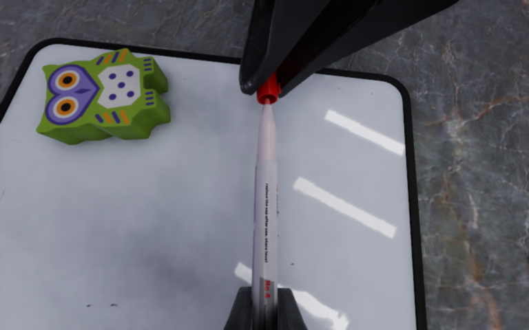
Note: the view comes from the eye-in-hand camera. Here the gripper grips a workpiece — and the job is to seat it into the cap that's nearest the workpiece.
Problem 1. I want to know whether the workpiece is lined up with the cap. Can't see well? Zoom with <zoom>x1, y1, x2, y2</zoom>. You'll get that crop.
<zoom>210, 50, 310, 150</zoom>
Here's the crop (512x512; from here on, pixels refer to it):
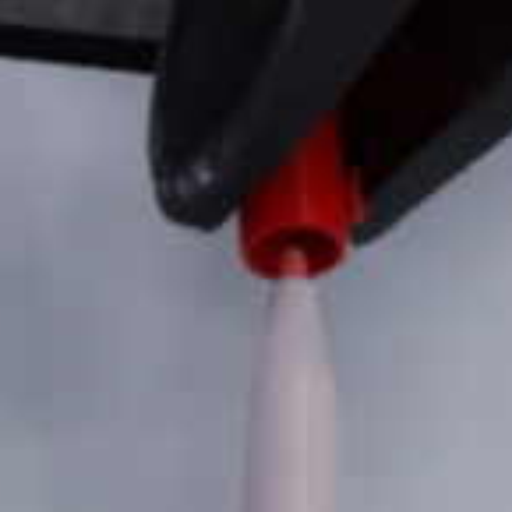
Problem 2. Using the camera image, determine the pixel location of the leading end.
[294, 248]
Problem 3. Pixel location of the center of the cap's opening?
[294, 253]
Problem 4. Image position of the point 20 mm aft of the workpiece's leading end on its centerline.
[291, 444]
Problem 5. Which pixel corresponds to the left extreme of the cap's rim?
[249, 257]
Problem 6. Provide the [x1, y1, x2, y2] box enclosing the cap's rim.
[249, 227, 339, 277]
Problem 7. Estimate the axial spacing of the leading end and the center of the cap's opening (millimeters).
1 mm
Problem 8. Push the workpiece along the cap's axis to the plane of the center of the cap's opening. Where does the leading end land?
[293, 240]
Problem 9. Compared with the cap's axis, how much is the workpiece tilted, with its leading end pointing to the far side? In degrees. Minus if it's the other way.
0.6
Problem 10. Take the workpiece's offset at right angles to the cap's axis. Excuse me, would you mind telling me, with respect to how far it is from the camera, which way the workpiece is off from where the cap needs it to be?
Too near the camera
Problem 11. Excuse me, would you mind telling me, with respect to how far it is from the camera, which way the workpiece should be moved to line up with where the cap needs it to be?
Farther from the camera
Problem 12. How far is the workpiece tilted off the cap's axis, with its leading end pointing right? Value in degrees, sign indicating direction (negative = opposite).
4.6
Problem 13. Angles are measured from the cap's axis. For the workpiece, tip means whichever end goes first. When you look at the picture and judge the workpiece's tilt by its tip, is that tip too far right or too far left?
The tip is too far right.
